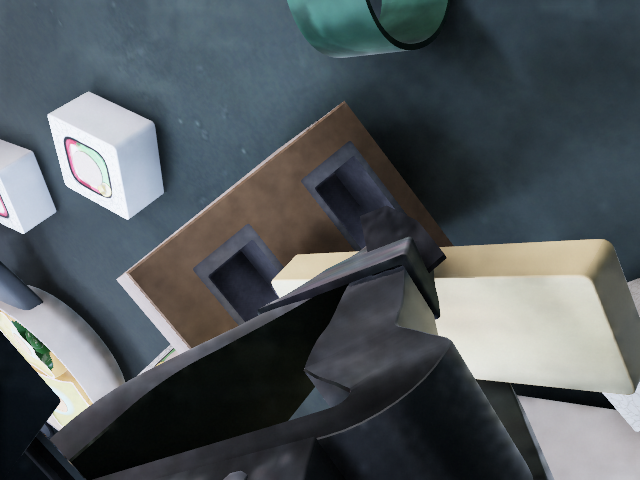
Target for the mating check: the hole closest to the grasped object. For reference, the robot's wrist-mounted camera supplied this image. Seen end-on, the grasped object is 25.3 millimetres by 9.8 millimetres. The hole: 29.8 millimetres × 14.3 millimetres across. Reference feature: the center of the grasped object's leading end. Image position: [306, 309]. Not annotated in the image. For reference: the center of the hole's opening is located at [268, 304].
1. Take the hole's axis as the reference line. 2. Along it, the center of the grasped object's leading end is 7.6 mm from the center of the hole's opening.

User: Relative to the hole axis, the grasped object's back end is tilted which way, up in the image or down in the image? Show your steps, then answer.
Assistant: Leading end at [306, 309]
50 mm back along its center line: [489, 314]
If it were straight, that would be at [397, 308]
The difference has a component of 7.9 px down in the image
At about 5.63 px/mm, that's 7.9 / 5.63 = 1.4 mm
Its back end leans asin(1.4 / 50) = 2° that way, so its leading end points up in the image
Answer: down
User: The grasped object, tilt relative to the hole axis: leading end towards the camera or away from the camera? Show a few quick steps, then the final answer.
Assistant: Leading end at [306, 309]
50 mm back along its center line: [489, 314]
If it were straight, that would be at [397, 308]
The difference has a component of 104.1 px away from the camera
At about 4.96 px/mm, that's 104.1 / 4.96 = 21.0 mm
Its back end leans asin(21.0 / 50) = 25° that way, so its leading end points towards the camera
Answer: towards
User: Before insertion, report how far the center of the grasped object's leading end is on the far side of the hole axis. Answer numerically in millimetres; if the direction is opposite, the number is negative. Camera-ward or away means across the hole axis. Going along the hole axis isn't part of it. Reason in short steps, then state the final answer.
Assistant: Leading end at [306, 309], hole at [268, 304]
Gap along the axis ≈ 7.6 mm
Pushed straight in, it lands at [296, 309]
Its miss has a component of 27.9 px away from the camera
Scale that way ≈ 3.92 px/mm
Offset = 27.9 / 3.92 = 7.1 mm
Answer: +7.1
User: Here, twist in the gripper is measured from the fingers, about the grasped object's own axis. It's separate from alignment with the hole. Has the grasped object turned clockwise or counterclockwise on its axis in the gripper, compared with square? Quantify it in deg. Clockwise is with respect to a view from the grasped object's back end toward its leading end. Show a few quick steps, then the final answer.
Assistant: Across its leading end, its midline runs from [281, 267] to [330, 349]
Square in the fingers, that would run from [280, 267] to [330, 348]
So it's rolled about 1° clockwise
Answer: clockwise, 1 deg
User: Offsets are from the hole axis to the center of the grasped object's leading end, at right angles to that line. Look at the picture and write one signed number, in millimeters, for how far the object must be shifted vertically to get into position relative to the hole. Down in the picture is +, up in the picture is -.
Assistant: -1.2 mm
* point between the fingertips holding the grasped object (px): [434, 315]
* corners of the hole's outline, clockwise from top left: [207, 276], [252, 239], [327, 332], [285, 370]
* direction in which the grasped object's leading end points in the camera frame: [-0.70, 0.05, 0.72]
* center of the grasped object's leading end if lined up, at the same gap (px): [277, 304]
